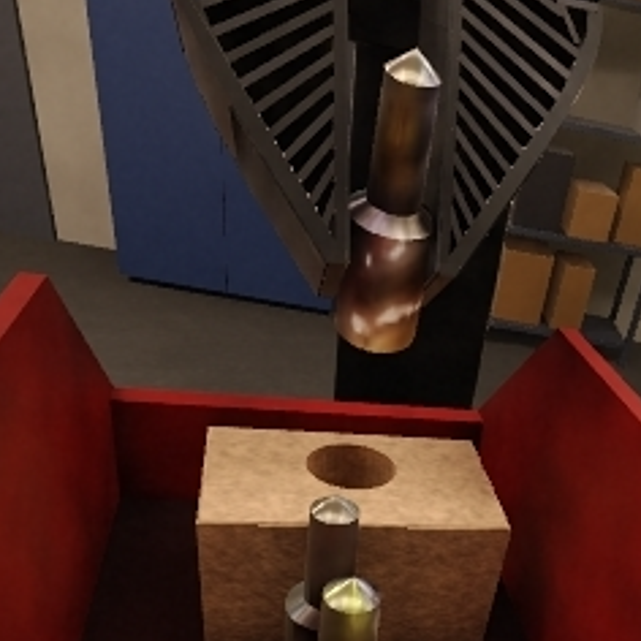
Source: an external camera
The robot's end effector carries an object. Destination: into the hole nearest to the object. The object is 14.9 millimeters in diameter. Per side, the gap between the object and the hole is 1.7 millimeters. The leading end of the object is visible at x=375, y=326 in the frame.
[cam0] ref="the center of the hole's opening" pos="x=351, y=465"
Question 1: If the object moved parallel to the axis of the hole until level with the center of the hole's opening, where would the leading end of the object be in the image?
x=362, y=455
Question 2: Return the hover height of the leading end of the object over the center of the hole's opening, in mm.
27.4 mm
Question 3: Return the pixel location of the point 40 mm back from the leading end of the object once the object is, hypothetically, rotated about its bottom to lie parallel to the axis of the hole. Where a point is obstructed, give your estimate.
x=400, y=66
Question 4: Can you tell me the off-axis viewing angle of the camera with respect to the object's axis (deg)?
55 degrees
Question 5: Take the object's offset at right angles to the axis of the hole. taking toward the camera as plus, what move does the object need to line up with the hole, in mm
+4.8 mm
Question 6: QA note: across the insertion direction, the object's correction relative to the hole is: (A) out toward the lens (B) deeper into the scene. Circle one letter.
A
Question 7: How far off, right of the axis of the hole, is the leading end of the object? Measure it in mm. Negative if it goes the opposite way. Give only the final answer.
+2.1
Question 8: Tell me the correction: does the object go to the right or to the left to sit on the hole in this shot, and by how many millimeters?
To the left, 2.1 millimeters
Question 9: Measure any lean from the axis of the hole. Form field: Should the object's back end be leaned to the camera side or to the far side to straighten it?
The back end should be leaned 16° to the far side.
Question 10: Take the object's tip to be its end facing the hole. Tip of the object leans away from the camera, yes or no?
Yes
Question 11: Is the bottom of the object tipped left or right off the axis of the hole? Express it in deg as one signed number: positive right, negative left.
-2
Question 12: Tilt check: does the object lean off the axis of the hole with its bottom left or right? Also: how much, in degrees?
Left, 2 degrees
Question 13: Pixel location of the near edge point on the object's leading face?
x=372, y=351
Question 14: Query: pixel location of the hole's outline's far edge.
x=353, y=444
